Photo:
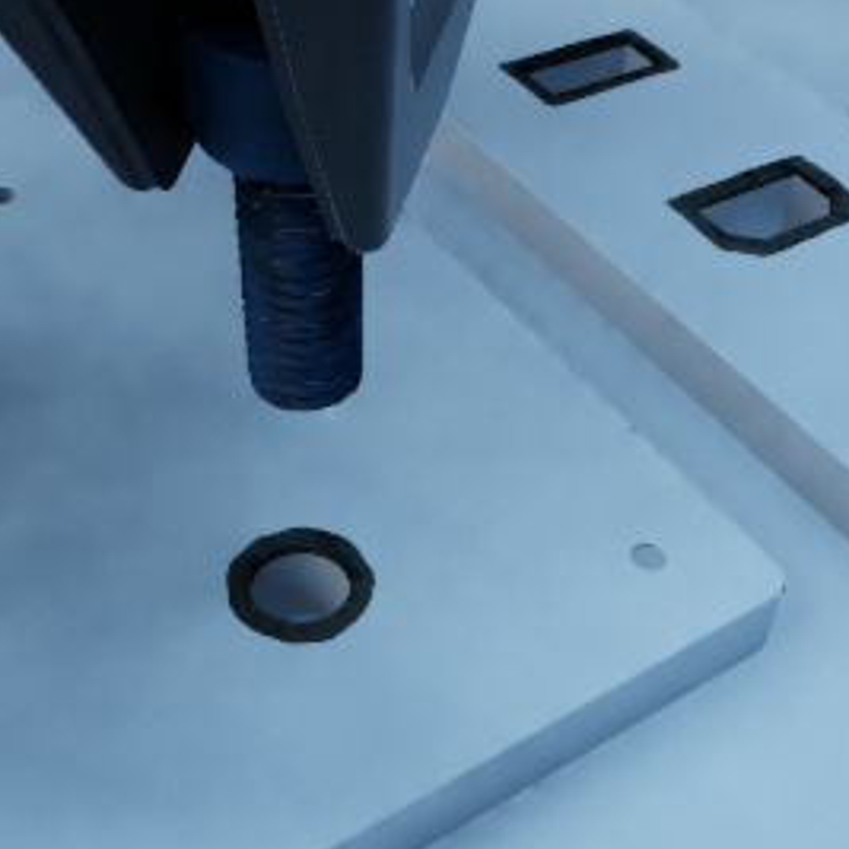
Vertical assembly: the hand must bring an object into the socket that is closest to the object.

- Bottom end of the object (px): (306, 372)
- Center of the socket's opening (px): (300, 583)
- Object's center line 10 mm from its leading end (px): (301, 259)
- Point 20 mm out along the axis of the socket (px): (294, 421)
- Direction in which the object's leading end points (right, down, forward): [-0.10, 0.68, 0.73]
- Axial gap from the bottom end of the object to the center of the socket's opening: 30.9 mm
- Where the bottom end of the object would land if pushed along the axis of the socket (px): (312, 640)
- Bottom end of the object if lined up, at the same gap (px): (291, 314)
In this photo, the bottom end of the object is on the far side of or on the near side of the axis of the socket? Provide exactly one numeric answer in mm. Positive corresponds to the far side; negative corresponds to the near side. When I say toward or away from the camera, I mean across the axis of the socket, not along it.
-6.5
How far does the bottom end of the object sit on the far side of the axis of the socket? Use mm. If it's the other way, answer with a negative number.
-6.5
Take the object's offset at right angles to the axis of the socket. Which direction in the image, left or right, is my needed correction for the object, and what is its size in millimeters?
Left, 0.9 mm
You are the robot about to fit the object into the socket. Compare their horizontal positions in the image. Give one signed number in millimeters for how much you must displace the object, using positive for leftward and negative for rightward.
+0.9 mm
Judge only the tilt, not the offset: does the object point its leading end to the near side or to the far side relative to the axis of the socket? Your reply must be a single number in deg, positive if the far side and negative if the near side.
+0.6
